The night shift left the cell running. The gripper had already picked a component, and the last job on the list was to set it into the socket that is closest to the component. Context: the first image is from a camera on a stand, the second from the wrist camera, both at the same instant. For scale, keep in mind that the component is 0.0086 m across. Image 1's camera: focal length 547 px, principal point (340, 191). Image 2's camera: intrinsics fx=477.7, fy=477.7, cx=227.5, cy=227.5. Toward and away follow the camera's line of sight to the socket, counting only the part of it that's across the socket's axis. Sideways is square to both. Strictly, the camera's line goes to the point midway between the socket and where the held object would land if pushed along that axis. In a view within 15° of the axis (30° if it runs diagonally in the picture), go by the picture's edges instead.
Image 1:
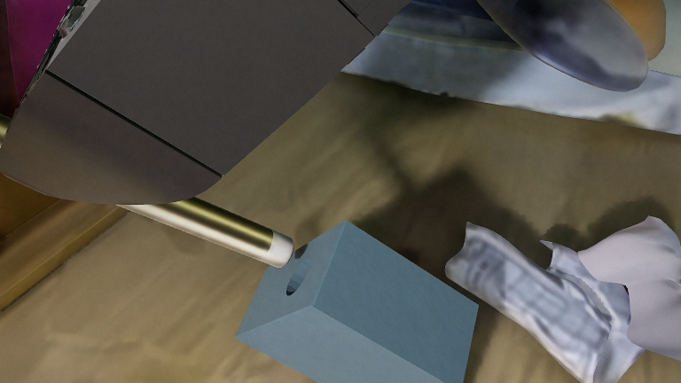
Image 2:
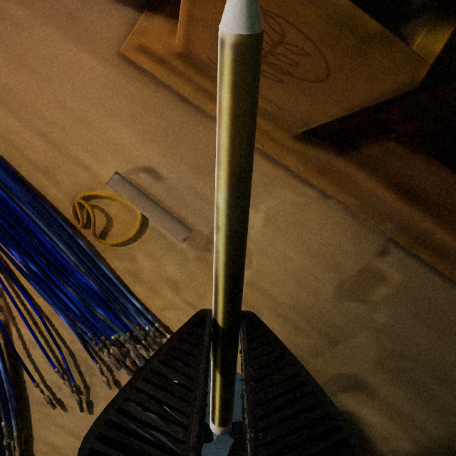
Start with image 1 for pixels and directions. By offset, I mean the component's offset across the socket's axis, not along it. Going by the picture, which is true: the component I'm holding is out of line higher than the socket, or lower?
higher
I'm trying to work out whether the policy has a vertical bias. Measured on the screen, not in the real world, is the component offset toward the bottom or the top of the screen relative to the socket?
Top
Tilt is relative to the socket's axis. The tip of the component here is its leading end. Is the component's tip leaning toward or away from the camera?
It's leaning away from the camera.
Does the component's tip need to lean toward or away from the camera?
It needs to lean toward the camera.
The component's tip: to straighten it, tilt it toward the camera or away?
Toward, by 12°.
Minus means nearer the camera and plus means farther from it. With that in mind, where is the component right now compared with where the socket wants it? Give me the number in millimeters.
+4.0 mm
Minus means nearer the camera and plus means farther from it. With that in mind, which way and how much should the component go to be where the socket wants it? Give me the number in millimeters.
-4.0 mm
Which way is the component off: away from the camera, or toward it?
away
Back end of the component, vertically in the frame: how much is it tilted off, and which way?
8°, down
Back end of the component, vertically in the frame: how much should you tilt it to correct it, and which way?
8°, up
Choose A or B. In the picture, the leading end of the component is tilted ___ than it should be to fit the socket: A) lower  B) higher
B
